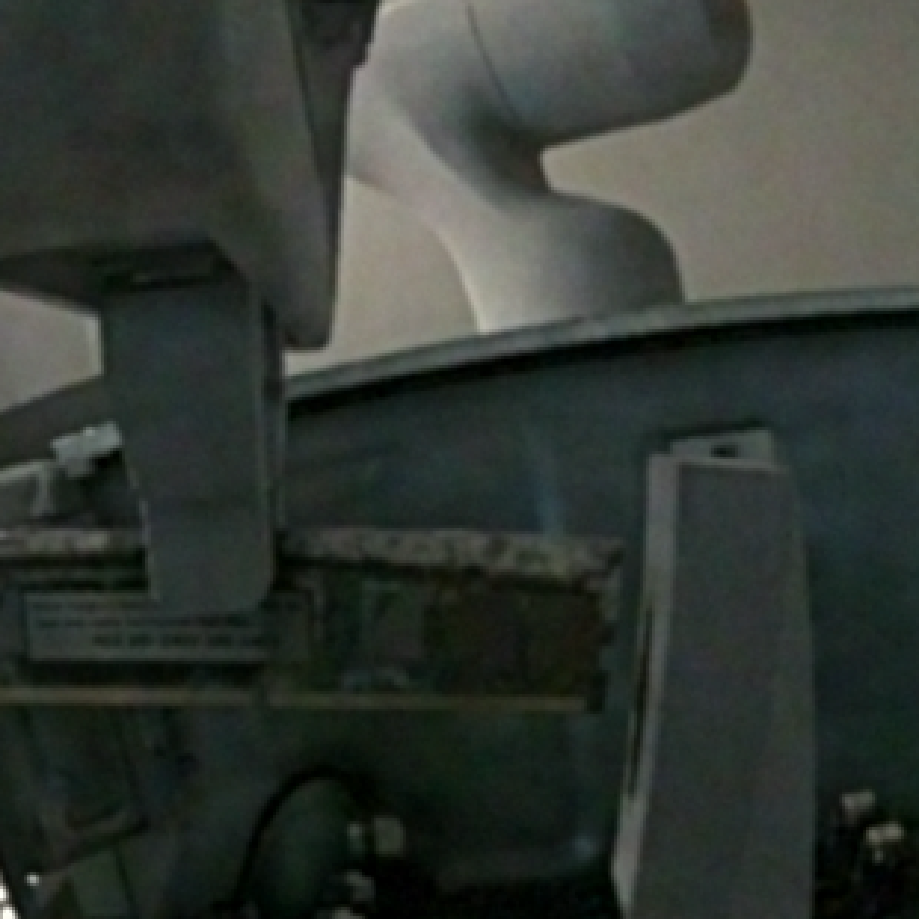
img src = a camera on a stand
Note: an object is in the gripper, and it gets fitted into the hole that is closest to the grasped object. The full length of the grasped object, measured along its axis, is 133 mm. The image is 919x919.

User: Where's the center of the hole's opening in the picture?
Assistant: (641, 708)
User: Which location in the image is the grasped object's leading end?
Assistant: (612, 629)
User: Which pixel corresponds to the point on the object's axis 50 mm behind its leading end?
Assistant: (325, 620)
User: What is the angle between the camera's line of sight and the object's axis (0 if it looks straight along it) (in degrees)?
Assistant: 72.8 degrees
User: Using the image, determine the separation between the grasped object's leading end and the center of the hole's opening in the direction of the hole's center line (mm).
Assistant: 4.3 mm
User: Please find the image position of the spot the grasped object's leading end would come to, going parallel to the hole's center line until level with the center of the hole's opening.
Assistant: (636, 629)
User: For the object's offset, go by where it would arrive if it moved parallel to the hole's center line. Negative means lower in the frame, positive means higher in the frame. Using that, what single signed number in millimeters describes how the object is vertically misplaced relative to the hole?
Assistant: +13.4 mm
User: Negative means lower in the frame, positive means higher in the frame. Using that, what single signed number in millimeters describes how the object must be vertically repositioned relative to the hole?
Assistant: -13.4 mm
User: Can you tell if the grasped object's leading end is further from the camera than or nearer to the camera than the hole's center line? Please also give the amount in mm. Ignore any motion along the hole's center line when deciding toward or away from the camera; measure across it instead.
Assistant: Hard to tell from this view: somewhere between 1.0 mm nearer and 10.0 mm further. I'd look again from closer, or from another side.
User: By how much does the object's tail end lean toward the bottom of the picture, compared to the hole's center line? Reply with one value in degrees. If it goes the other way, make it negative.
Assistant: +0.1
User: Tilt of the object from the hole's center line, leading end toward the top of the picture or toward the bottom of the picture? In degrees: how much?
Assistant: Up, 0.1 degrees
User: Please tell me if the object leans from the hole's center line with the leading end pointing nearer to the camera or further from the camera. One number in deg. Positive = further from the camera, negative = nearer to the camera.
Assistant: +7.5
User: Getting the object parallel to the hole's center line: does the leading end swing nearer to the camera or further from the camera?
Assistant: Nearer
